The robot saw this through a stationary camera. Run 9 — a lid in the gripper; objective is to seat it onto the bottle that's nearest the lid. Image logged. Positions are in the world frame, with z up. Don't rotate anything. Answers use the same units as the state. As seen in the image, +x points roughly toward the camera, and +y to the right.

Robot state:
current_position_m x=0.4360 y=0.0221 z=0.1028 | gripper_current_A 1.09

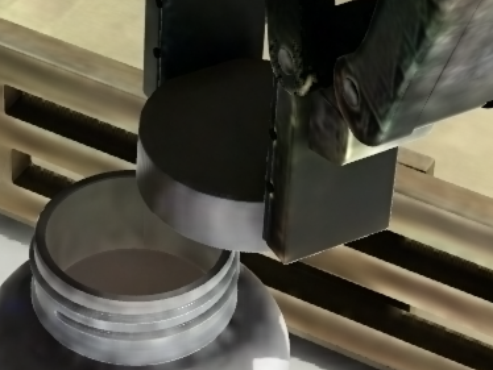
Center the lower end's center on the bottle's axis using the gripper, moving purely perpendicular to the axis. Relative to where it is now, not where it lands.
x=0.0086 y=-0.0204 z=0.0000
